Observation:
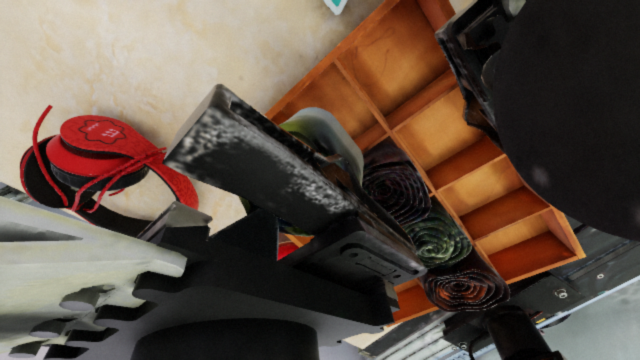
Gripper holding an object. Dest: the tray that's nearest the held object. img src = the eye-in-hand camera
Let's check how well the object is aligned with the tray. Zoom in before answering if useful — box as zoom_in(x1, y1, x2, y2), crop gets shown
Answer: zoom_in(200, 20, 460, 280)
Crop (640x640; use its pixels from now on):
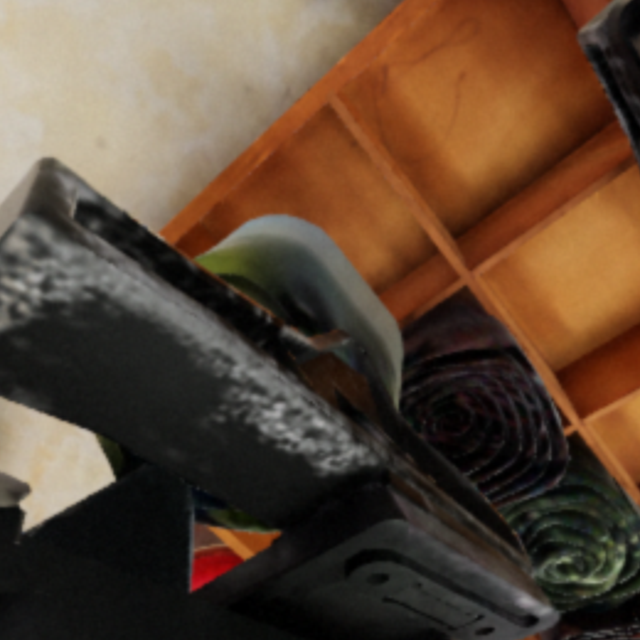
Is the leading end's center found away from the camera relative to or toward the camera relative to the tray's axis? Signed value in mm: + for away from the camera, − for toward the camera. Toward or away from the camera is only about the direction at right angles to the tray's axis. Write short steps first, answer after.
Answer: Leading end at (277, 341), tray at (314, 261)
Gap along the axis ≈ 31.6 mm
Pushed straight in, it lands at (287, 310)
Its miss has a component of 54.0 px away from the camera
Scale that way ≈ 2.38 px/mm
Offset = 54.0 / 2.38 = 22.7 mm
Final answer: 22.7
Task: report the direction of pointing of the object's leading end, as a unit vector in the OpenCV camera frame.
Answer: [0.18, -0.45, 0.88]
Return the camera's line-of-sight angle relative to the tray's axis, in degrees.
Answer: 17
